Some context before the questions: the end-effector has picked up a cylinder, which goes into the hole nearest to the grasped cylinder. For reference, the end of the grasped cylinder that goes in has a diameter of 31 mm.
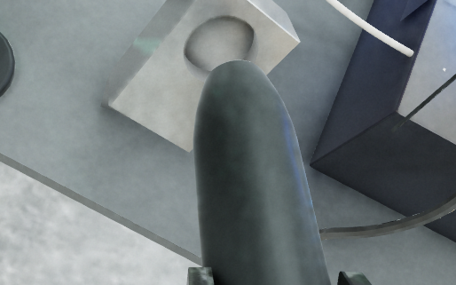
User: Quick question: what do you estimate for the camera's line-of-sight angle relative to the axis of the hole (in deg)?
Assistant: 31°

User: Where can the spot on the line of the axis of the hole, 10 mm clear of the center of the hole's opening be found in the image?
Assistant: (224, 63)

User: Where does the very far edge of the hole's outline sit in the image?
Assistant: (229, 82)

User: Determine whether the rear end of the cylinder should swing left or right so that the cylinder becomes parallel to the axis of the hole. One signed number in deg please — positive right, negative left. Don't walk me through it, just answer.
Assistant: 5

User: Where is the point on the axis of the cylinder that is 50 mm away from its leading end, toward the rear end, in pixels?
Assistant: (249, 178)

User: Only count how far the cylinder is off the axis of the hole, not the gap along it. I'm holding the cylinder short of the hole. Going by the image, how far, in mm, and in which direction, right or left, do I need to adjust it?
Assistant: 2.0 mm, left

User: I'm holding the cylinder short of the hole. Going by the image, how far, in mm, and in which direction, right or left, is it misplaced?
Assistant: 2.0 mm, right

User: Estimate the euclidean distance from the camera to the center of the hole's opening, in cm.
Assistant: 25.3 cm

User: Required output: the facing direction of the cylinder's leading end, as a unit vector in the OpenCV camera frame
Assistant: [-0.05, -0.83, 0.56]

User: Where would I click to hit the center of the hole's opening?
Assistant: (221, 51)

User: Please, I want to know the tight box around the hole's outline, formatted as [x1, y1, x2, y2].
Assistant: [183, 15, 258, 84]

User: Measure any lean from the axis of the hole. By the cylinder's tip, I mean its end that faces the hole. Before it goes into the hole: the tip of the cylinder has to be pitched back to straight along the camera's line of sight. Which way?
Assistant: Away from the lens

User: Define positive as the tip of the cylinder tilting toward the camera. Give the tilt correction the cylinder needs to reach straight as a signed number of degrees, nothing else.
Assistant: -9

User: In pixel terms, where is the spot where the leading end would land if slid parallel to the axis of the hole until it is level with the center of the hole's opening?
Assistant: (225, 50)

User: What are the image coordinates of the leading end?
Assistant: (234, 81)

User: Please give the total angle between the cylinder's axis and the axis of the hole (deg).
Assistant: 10°
